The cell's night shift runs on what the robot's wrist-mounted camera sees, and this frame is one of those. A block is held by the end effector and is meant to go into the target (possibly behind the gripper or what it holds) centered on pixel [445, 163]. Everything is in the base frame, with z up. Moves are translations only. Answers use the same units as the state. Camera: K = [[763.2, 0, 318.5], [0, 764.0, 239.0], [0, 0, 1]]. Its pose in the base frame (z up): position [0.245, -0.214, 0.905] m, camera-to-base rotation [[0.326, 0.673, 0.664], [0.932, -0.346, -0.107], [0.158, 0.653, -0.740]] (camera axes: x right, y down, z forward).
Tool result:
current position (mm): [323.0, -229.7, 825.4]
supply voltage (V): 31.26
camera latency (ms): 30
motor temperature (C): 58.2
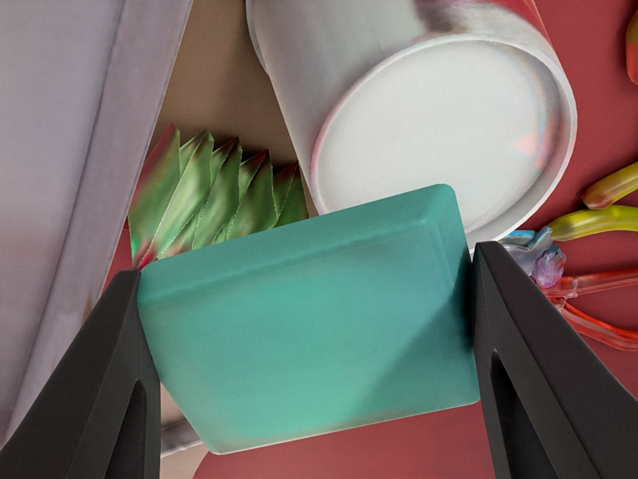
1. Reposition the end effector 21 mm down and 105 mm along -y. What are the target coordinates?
[323.0, -334.7, 804.4]
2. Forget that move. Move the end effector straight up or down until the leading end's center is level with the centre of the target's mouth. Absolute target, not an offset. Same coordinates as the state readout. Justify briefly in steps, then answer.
Now at [323.0, -229.7, 825.4]
Move by [0.0, 0.0, -34.9]
x: 323.0 + 0.0 = 323.0
y: -229.7 + 0.0 = -229.7
z: 825.4 - 34.9 = 790.5
Answer: [323.0, -229.7, 790.5]
